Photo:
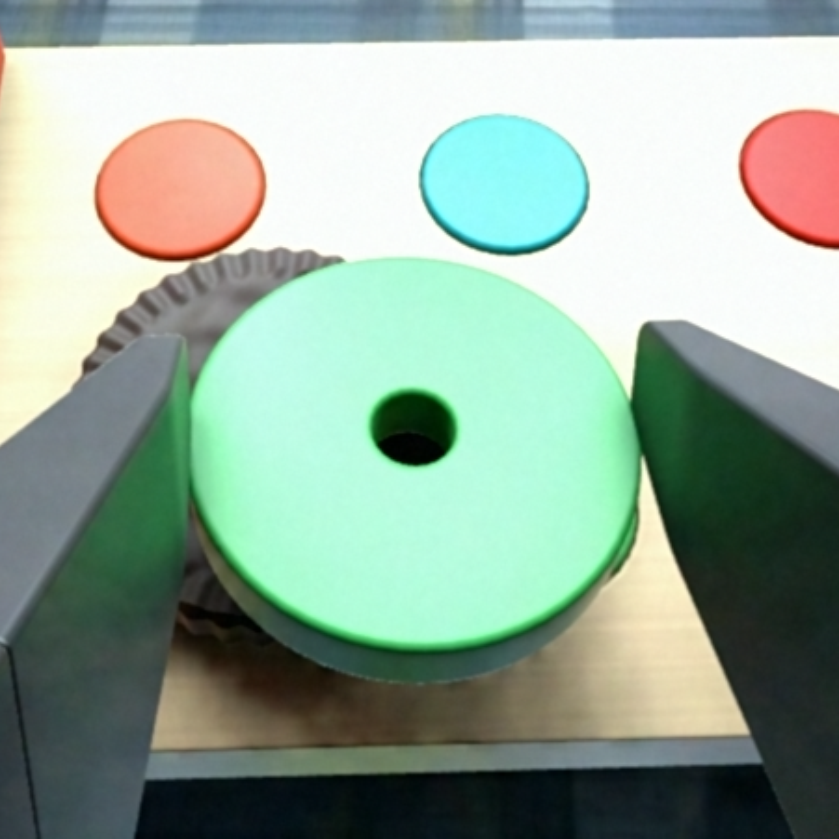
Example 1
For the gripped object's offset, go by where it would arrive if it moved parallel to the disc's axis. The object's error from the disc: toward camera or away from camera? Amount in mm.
Toward camera, 9.4 mm.

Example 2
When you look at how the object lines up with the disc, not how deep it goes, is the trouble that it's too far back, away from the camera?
No

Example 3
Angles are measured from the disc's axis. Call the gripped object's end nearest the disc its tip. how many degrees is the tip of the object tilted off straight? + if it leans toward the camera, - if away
+10°

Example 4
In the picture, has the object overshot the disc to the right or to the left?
It has overshot to the right.

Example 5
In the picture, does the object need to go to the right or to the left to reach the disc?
It needs to go to the left.

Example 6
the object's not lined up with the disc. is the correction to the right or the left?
to the left

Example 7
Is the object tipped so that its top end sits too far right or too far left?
right

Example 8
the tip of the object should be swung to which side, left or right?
right
